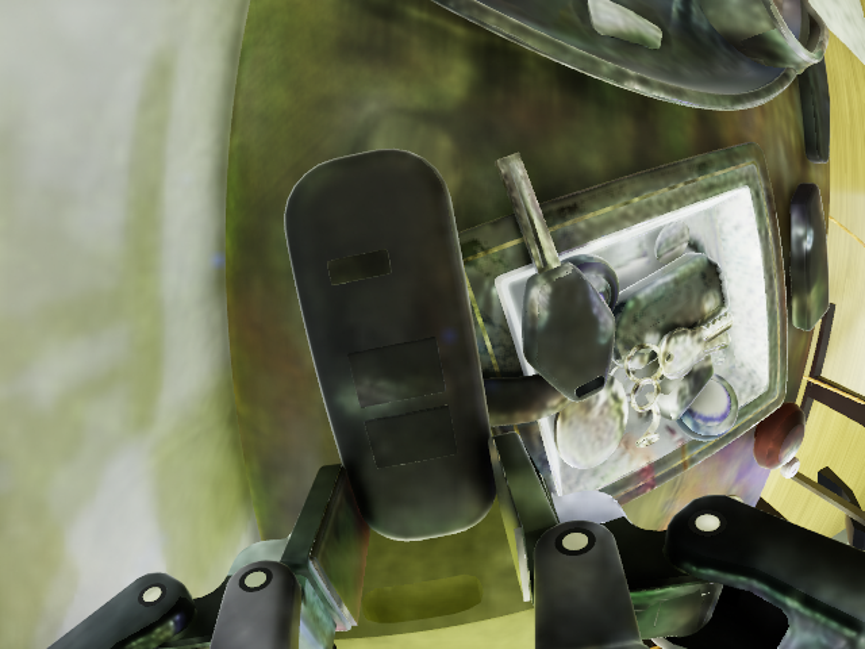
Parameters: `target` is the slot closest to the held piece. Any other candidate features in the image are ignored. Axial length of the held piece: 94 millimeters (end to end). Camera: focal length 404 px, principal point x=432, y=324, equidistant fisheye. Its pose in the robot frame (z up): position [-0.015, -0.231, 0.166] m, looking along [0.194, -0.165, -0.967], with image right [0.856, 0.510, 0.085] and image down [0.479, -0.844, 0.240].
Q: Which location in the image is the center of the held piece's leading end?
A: x=435, y=529
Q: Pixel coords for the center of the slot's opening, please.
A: x=421, y=600
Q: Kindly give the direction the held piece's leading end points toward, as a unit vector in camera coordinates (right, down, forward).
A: [0.19, 0.97, 0.18]
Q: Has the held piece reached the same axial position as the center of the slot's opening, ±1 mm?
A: no
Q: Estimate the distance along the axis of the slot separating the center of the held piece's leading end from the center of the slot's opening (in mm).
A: 29 mm
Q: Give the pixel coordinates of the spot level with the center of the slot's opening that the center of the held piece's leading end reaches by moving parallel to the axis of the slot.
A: x=452, y=592
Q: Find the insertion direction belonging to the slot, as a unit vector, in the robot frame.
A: [0.66, -0.75, 0.00]
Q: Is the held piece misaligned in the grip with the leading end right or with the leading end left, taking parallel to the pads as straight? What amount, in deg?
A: left, 1 degree
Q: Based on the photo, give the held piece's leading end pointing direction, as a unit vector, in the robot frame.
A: [0.66, -0.75, 0.08]
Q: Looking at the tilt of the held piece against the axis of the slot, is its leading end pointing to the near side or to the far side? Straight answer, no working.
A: near side
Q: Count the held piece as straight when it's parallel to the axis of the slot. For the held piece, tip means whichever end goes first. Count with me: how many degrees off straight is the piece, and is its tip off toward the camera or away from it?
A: 4 degrees, toward the camera.
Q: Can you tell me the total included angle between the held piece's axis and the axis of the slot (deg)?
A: 4 degrees
